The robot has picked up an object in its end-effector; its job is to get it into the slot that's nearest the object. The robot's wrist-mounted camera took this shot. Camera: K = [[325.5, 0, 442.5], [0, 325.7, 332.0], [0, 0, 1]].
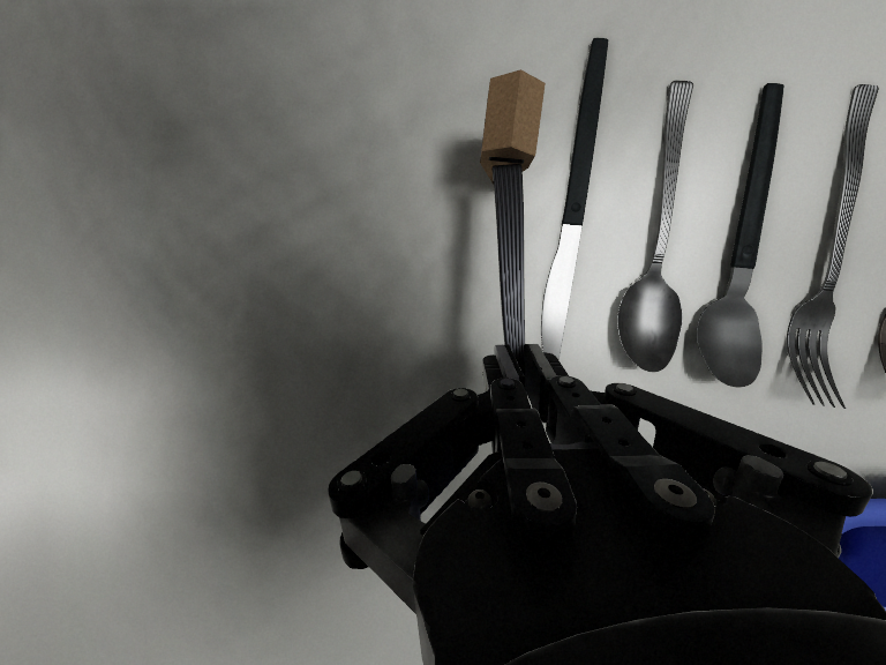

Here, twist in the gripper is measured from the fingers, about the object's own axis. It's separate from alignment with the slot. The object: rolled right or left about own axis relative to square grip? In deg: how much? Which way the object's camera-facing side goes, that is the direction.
0 degrees
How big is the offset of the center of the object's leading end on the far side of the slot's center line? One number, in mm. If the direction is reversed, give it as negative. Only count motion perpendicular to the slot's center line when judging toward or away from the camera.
-0.4
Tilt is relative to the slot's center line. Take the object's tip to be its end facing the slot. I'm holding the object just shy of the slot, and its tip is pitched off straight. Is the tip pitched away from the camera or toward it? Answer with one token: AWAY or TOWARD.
AWAY
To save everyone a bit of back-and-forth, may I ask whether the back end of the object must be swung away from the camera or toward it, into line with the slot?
Away
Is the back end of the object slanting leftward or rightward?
It slants rightward.
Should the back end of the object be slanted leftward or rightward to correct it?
It should be slanted leftward.
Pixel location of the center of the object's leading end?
(506, 164)
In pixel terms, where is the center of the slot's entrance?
(506, 160)
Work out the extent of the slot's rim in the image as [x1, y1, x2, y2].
[490, 157, 522, 163]
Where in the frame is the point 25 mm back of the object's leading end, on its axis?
(508, 211)
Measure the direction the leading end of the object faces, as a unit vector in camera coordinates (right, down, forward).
[-0.03, -1.00, 0.06]
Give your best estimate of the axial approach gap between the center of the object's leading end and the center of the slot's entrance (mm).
2.4
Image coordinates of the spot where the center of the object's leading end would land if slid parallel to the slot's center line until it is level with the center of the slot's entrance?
(507, 159)
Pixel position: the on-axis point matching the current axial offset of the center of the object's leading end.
(505, 164)
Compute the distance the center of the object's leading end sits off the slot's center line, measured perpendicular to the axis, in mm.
0.6
